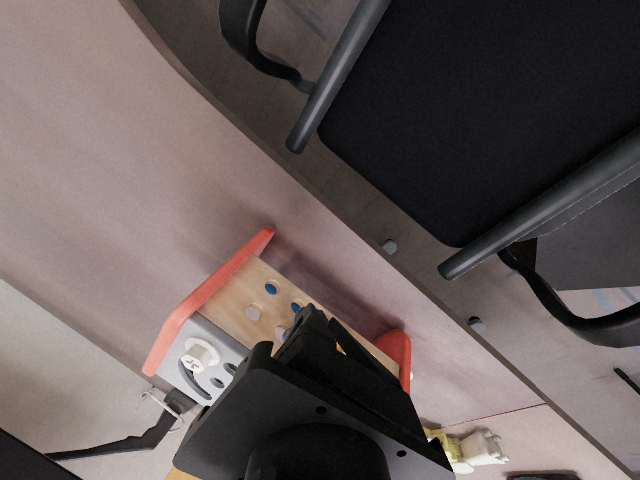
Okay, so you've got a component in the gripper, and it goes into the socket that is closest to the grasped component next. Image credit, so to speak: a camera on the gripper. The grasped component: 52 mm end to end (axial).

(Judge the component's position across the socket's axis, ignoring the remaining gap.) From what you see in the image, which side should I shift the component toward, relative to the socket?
The left
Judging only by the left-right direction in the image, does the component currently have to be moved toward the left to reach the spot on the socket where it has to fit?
Yes
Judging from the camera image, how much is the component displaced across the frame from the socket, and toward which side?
5.6 mm toward the right
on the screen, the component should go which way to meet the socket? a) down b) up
b
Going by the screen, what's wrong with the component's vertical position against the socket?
It's low
